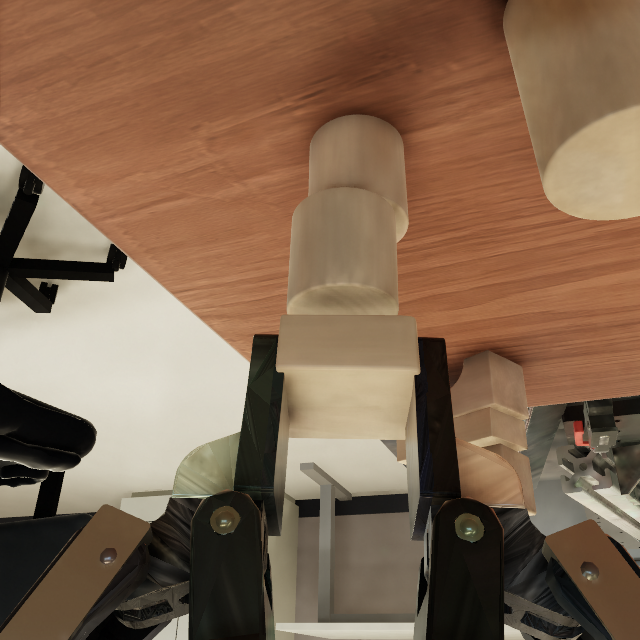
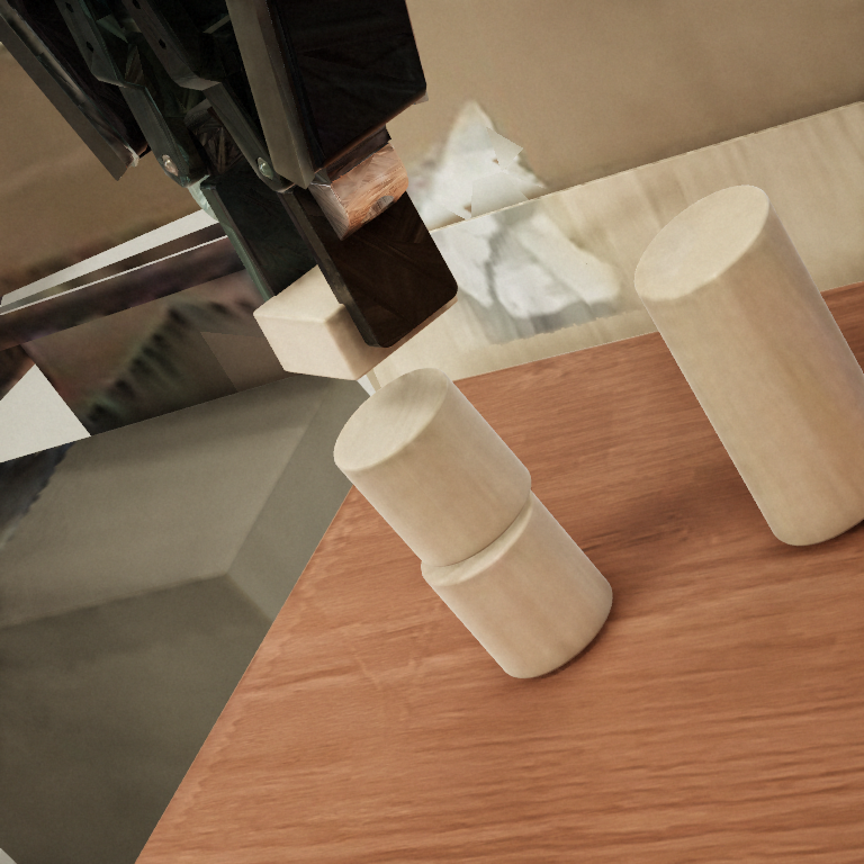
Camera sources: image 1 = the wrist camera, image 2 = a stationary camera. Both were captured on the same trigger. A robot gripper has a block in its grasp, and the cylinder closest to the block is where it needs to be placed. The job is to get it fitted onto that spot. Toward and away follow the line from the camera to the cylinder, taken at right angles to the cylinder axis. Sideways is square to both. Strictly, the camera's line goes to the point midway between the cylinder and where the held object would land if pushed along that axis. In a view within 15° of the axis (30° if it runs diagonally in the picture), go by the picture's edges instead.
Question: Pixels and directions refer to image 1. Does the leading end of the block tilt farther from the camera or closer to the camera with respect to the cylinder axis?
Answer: farther
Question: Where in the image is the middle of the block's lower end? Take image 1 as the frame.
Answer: [348, 354]
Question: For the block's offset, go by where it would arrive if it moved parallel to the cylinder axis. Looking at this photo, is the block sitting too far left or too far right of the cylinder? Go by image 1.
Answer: It's sitting too far right.
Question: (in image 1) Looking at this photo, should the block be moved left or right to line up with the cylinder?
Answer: It should be moved left.
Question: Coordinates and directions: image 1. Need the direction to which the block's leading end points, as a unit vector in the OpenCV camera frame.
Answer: [0.03, -0.76, 0.65]
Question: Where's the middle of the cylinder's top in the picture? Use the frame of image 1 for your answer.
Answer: [341, 313]
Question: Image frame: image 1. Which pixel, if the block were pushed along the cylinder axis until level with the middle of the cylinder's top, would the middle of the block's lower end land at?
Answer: [348, 297]
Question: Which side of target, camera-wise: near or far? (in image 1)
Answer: Near.
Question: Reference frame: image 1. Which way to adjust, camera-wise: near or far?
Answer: Far.
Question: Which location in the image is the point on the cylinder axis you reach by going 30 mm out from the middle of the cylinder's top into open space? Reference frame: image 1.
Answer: [341, 425]
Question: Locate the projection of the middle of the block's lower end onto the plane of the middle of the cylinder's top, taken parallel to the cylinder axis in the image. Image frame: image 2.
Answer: [417, 388]
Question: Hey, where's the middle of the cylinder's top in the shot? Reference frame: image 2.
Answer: [388, 416]
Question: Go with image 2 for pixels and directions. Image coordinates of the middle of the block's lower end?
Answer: [372, 336]
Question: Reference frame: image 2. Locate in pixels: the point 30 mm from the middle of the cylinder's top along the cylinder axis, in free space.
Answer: [298, 314]
